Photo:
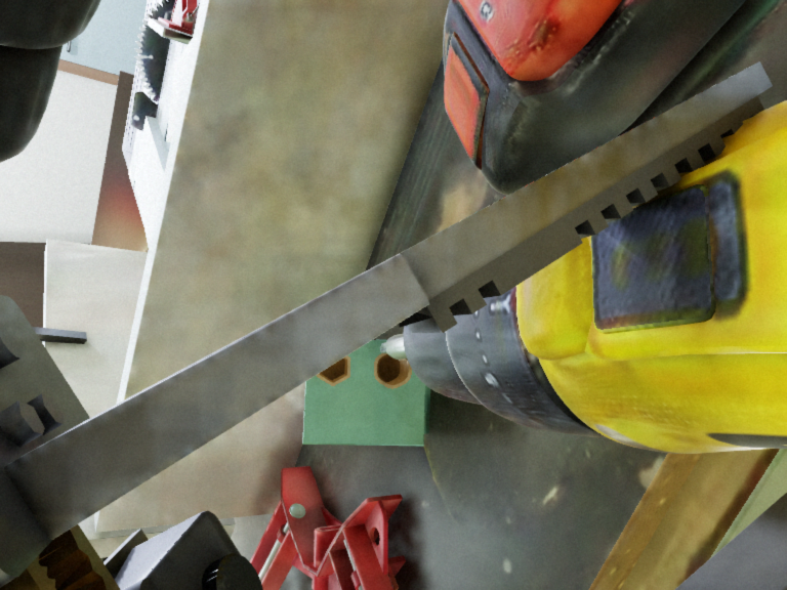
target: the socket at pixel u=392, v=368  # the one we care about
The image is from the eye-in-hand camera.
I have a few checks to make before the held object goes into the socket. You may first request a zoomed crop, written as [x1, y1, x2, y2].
[320, 270, 450, 400]
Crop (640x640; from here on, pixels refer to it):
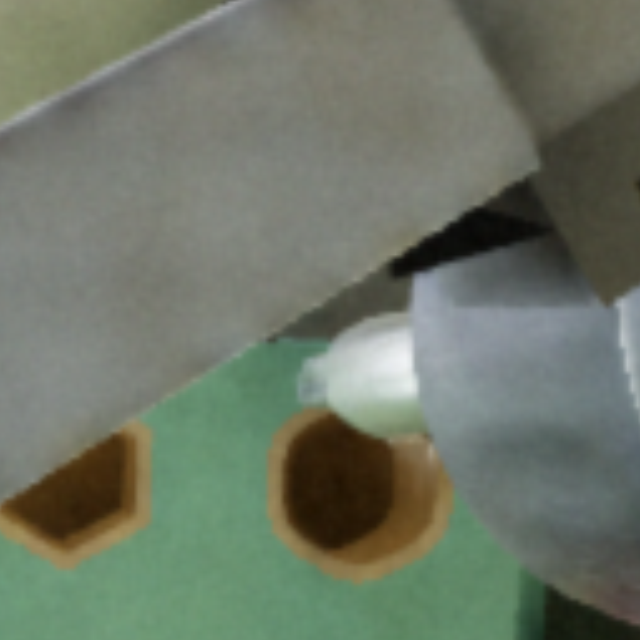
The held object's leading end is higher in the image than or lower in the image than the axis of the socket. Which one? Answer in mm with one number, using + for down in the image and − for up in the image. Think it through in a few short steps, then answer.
Leading end at (303, 387), socket at (360, 483)
Gap along the axis ≈ 2.6 mm
Pushed straight in, it lands at (300, 388)
Its miss has a component of 95.9 px up in the image
Scale that way ≈ 11.44 px/mm
Offset = 95.9 / 11.44 = 8.4 mm
So: -8.4
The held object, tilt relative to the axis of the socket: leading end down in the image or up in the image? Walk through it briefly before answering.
Leading end at (303, 387)
50 mm back along its center line: (532, 350)
If it were straight, that would be at (374, 377)
The difference has a component of 27.6 px up in the image
At about 14.2 px/mm, that's 27.6 / 14.2 = 1.9 mm
Its rear end leans asin(1.9 / 50) = 2° that way, so its leading end points down in the image
So: down
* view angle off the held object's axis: 19 deg
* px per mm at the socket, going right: 11.3
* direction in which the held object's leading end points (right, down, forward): [-0.35, 0.14, 0.93]
